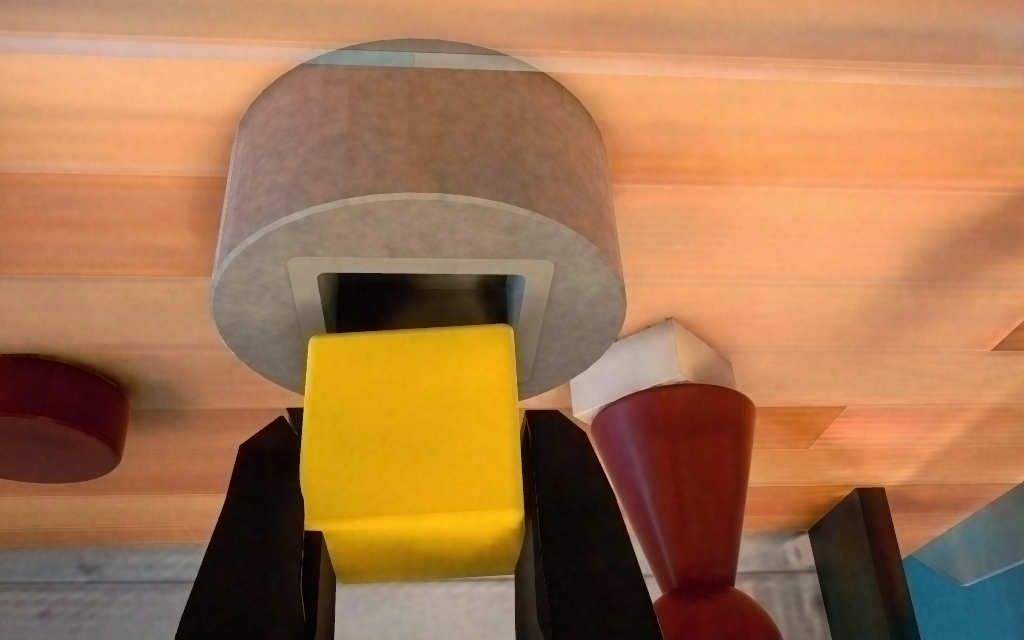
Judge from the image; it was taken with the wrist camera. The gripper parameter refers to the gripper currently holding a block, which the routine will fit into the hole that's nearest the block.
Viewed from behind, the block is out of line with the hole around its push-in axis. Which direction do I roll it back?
Clockwise

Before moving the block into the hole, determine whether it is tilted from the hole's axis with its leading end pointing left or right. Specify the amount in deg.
left, 0.3 deg

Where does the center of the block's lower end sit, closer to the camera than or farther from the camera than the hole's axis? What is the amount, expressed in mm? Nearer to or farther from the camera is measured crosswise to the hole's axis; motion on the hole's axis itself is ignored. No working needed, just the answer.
farther, 3.0 mm

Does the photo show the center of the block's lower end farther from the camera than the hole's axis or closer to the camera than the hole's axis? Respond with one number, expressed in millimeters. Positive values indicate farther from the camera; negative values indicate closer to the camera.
3.0

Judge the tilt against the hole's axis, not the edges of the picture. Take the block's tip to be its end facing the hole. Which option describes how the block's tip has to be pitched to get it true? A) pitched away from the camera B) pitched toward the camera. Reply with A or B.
A

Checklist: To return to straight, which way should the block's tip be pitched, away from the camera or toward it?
The tip should be pitched 1.5° away from the camera.

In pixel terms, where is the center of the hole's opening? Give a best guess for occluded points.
[422, 327]

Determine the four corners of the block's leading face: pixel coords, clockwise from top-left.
[306, 331], [513, 319], [518, 405], [346, 415]

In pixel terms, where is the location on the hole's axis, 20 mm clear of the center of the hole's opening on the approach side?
[421, 444]

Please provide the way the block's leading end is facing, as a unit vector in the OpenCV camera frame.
[-0.05, -0.86, 0.50]

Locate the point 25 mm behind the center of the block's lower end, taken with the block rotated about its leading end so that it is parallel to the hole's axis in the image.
[421, 525]

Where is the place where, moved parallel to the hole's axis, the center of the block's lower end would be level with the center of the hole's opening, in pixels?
[422, 337]

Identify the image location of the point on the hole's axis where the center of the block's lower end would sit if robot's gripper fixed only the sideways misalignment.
[422, 362]

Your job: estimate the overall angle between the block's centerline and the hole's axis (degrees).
1.6 deg
